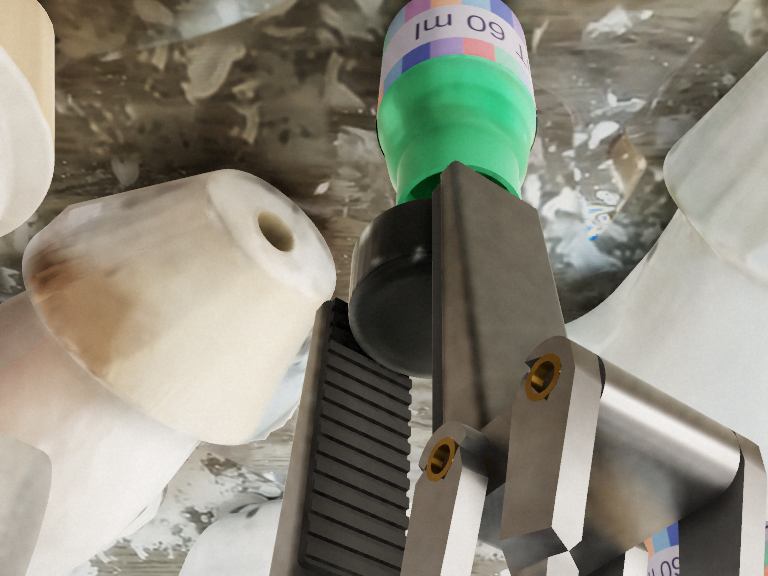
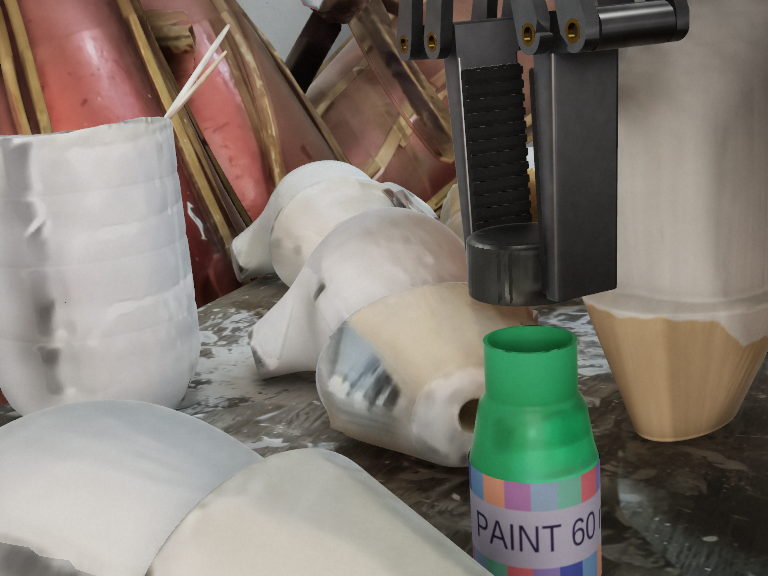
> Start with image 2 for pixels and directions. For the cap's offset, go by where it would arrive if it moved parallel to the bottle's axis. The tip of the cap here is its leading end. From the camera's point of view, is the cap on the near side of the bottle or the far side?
The far side.
